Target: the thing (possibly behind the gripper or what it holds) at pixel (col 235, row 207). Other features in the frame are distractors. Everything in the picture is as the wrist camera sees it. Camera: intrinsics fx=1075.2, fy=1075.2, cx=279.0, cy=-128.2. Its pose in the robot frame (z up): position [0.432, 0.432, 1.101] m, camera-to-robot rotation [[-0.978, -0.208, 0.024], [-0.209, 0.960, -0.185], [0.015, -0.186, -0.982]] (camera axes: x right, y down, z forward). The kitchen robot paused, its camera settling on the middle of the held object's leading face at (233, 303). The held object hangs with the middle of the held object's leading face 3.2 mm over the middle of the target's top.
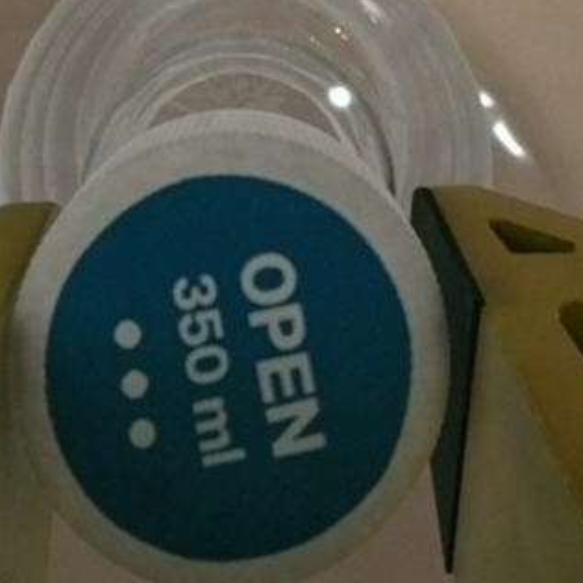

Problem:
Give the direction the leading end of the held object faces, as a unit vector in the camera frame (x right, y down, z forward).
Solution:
[-0.03, 0.13, 0.99]
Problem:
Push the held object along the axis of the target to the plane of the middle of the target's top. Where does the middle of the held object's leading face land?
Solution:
(234, 295)
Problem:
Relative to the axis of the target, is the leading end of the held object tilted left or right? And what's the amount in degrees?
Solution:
Left, 1°
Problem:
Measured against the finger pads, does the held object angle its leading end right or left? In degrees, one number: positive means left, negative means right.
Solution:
0
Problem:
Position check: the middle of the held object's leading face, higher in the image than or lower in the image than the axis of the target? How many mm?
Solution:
Lower, 7.0 mm
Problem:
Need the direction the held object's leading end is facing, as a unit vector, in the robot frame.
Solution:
[0.02, -0.06, -1.00]
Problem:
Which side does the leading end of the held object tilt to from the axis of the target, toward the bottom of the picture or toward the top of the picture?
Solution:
Up
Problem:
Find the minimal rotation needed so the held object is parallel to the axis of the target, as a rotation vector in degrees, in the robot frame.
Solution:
[3, 1, 0]
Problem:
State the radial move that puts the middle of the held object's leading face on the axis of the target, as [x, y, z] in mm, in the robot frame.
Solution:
[1.5, -6.9, 0.0]
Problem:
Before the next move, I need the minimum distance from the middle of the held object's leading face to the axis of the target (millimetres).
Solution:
7.0 mm
